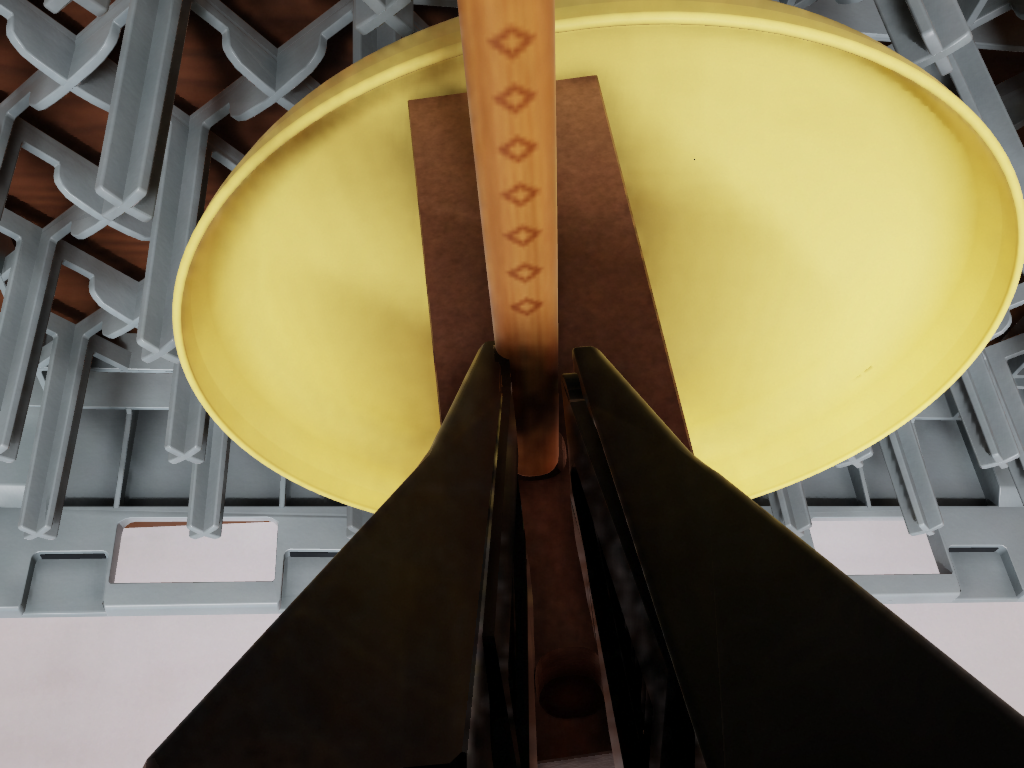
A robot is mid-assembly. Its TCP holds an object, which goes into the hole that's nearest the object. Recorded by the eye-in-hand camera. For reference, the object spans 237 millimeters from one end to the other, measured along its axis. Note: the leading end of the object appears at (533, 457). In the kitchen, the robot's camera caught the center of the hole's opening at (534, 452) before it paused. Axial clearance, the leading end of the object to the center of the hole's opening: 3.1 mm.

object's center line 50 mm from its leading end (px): (519, 216)
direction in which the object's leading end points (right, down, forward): [0.05, 0.54, 0.84]
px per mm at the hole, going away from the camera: 6.1
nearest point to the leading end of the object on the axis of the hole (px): (533, 442)
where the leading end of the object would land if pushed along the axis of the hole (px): (534, 467)
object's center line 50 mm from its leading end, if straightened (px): (511, 217)
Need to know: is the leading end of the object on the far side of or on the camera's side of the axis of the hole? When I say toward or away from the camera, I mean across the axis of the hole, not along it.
camera's side
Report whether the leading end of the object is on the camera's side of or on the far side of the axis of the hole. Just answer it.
camera's side
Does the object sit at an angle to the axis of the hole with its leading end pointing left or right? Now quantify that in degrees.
left, 1 degree
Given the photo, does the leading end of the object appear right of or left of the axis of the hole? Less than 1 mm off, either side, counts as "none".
none
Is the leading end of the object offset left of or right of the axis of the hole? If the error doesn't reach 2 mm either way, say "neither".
neither
